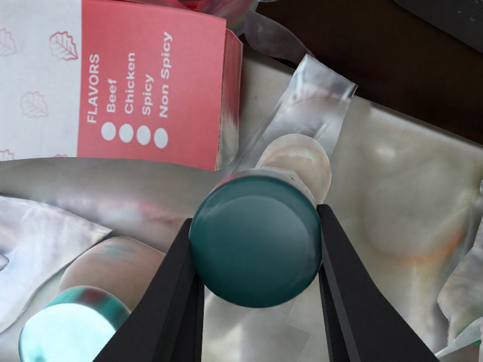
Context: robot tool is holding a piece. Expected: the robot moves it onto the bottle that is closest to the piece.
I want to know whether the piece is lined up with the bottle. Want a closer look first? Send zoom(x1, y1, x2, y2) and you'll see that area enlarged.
zoom(180, 130, 350, 300)
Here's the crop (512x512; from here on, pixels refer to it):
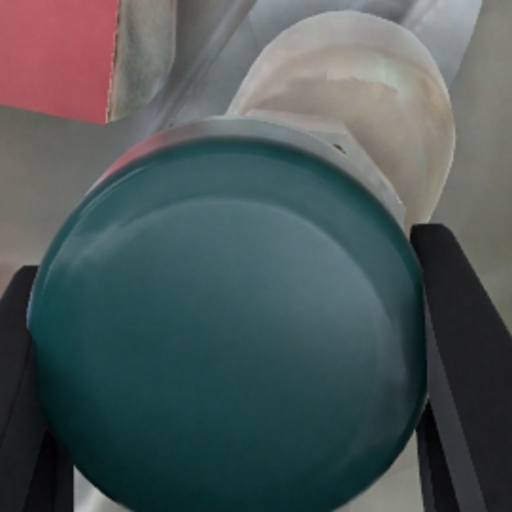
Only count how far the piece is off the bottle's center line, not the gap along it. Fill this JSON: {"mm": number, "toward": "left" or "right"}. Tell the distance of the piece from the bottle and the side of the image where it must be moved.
{"mm": 5.2, "toward": "right"}
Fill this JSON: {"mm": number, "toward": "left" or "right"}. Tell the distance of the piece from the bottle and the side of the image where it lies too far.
{"mm": 5.2, "toward": "left"}
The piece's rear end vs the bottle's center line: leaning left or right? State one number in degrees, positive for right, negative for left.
+1
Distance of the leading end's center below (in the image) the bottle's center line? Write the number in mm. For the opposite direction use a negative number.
-0.3
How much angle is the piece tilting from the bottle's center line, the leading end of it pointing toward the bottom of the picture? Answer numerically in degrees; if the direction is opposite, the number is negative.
0
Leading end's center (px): (234, 287)
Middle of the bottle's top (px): (284, 243)
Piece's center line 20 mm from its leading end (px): (229, 341)
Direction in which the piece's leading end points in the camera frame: [0.06, -0.13, 0.99]
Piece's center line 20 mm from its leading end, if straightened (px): (225, 342)
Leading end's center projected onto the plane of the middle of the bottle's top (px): (241, 240)
